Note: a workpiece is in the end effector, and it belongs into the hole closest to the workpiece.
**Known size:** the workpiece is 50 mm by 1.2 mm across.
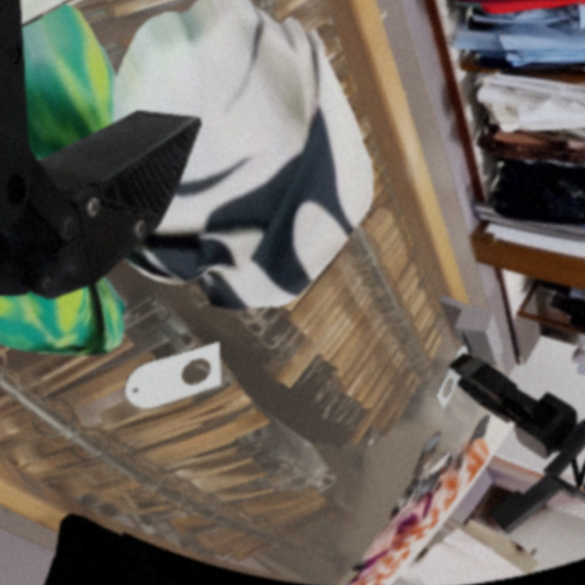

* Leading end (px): (466, 347)
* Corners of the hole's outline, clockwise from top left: (462, 334), (464, 335), (471, 351), (469, 351)

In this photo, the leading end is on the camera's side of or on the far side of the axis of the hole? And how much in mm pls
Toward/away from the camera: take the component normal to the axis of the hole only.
Hard to tell from this view: somewhere between 6.0 mm to the far side and 30.0 mm to the far side. A closer look or another angle would help.
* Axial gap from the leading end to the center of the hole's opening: 1.4 mm
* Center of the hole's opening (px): (467, 343)
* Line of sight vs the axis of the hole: 66.4 degrees

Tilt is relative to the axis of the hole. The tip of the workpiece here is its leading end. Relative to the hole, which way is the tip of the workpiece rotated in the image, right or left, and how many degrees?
Right, 2.8 degrees
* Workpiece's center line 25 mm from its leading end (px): (459, 363)
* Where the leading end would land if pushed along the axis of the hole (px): (466, 346)
